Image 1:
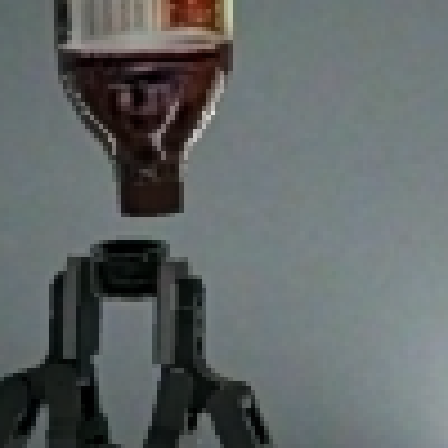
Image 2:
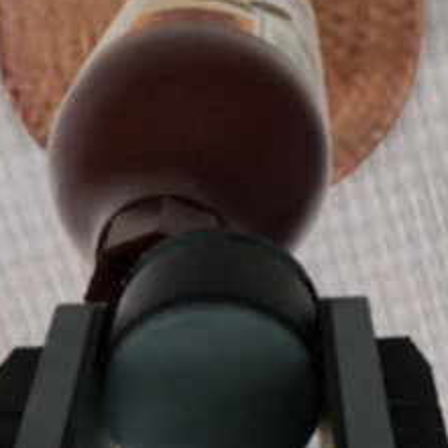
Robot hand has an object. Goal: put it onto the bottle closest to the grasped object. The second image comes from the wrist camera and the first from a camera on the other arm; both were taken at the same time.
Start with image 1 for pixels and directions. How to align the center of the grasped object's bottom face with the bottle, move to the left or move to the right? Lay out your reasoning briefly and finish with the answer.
Leading end at [129, 246], bottle at [151, 211]
Gap along the axis ≈ 14.3 mm
Pushed straight on, it lands at [126, 208]
Its miss has a component of 24.0 px to the left
Scale that way ≈ 2.77 px/mm
Offset = 24.0 / 2.77 = 8.7 mm
=> right
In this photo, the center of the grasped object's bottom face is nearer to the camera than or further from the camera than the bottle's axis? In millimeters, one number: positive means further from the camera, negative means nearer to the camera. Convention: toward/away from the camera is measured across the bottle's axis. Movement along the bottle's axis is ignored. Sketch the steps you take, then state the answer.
Image 1: leading end at [129, 246], bottle at [151, 211]
Image 2: leading end at [218, 320], bottle at [158, 298]
Let g be the gap along the axis, d the offset away from image 1's camera, and s the offset to the right in image 1
s ≈ -8.7 mm
In image 1 it looks 12.5 mm out along the axis: 0.98 g - 0.19 d = 12.5
In image 2 it looks 1.3 mm out along the axis: 0.52 g - 0.85 d - 0.06 s = 1.3
Solving: g = 14.3 mm, d = 7.8 mm
=> 7.8
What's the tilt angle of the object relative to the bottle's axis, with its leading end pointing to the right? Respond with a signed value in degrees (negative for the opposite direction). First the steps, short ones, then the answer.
Leading end at [129, 246]
10 mm back along its center line: [130, 272]
If it were straight, that would be at [130, 272]
The difference has a component of 0.5 px to the left
At about 2.71 px/mm, that's 0.5 / 2.71 = 0.2 mm
Its rear end leans asin(0.2 / 10) = 1° that way, so its leading end points to the right
=> 1
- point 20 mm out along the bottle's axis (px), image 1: [153, 265]
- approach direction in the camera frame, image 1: [-0.01, -0.96, -0.27]
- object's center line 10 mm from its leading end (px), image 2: [214, 363]
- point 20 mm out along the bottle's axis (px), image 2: [139, 374]
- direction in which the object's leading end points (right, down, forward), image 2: [-0.01, -0.27, 0.96]
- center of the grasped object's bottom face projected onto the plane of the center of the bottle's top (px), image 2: [223, 271]
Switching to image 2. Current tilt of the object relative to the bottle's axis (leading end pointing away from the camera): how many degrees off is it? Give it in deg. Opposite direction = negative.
-1
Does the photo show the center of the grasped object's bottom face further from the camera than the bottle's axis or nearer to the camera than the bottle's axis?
nearer
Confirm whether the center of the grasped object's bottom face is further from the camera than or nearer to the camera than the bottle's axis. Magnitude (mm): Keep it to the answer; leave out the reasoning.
nearer, 6.7 mm
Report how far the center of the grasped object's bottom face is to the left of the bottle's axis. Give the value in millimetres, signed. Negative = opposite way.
-9.6
